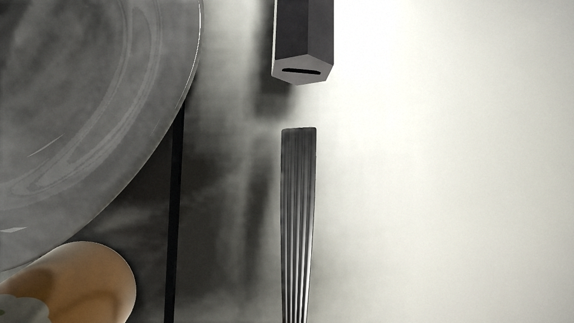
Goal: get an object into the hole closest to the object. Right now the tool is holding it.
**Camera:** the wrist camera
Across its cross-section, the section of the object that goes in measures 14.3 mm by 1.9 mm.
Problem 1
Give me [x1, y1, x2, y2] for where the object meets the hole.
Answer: [140, 20, 410, 290]
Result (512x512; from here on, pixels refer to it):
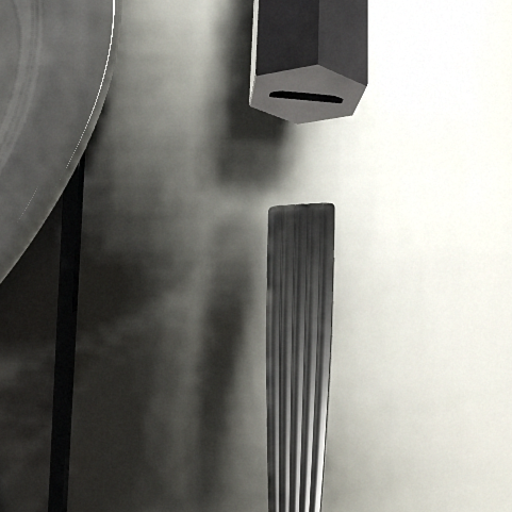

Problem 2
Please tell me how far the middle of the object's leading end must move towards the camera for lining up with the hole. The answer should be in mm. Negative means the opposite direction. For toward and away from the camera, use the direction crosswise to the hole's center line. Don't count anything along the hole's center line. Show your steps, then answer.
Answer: Leading end at [301, 204], hole at [306, 96]
Gap along the axis ≈ 21.7 mm
Pushed straight in, it lands at [303, 110]
Its miss has a component of 14.3 px farther from the camera
Scale that way ≈ 2.22 px/mm
Offset = 14.3 / 2.22 = 6.4 mm
Answer: 6.4

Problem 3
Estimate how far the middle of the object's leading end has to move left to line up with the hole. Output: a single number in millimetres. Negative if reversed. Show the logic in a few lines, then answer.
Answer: Leading end at [301, 204], hole at [306, 96]
Gap along the axis ≈ 21.7 mm
Pushed straight in, it lands at [303, 110]
Its miss has a component of 2.6 px left
Scale that way ≈ 4.67 px/mm
Offset = 2.6 / 4.67 = 0.6 mm
Answer: -0.6

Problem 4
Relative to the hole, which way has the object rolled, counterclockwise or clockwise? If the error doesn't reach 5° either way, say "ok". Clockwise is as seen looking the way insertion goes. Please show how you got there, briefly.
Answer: Across its leading end, its midline runs from [268, 206] to [335, 202]
Matched to the hole, that would run from [268, 201] to [334, 206]
So it's rolled about 19° counterclockwise
Answer: Counterclockwise

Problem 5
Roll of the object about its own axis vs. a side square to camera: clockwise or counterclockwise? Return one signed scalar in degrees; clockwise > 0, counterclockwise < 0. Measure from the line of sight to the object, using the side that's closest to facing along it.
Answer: -11
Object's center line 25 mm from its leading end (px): [299, 319]
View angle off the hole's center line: 62°
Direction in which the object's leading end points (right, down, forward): [0.03, -0.95, 0.31]
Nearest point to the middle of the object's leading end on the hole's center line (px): [304, 193]
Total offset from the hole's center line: 6.5 mm
